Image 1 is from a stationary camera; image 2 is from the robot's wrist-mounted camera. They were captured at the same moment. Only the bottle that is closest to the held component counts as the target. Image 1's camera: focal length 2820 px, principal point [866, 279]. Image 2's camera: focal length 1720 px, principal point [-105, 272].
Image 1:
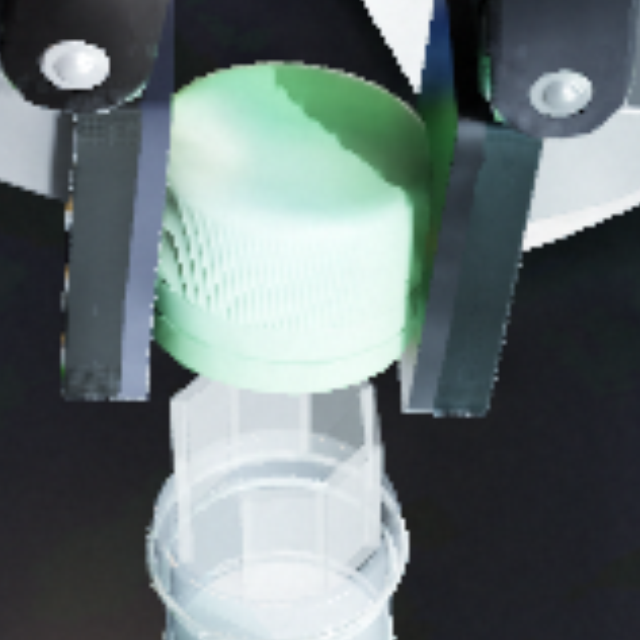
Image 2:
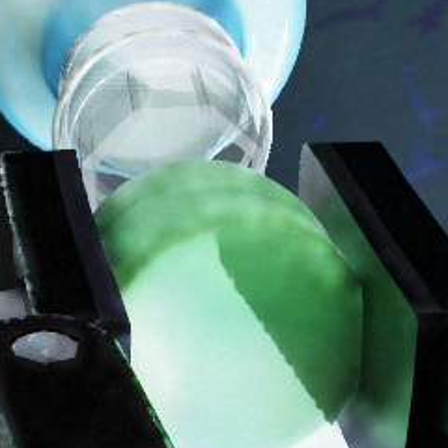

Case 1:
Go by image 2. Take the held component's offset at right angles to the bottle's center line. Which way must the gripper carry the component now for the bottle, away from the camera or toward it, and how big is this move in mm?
Toward the camera, 2.0 mm.

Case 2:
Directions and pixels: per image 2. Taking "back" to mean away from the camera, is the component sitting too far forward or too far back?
too far back

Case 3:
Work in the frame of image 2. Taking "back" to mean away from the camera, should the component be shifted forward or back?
forward

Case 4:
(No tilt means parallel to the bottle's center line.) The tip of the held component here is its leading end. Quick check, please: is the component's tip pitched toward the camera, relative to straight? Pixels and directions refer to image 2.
No

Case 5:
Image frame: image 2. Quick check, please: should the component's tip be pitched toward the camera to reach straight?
Yes

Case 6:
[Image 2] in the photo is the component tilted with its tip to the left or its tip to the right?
left

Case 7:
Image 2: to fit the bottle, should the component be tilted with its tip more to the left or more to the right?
right

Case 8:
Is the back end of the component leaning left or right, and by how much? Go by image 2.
Right, 7°
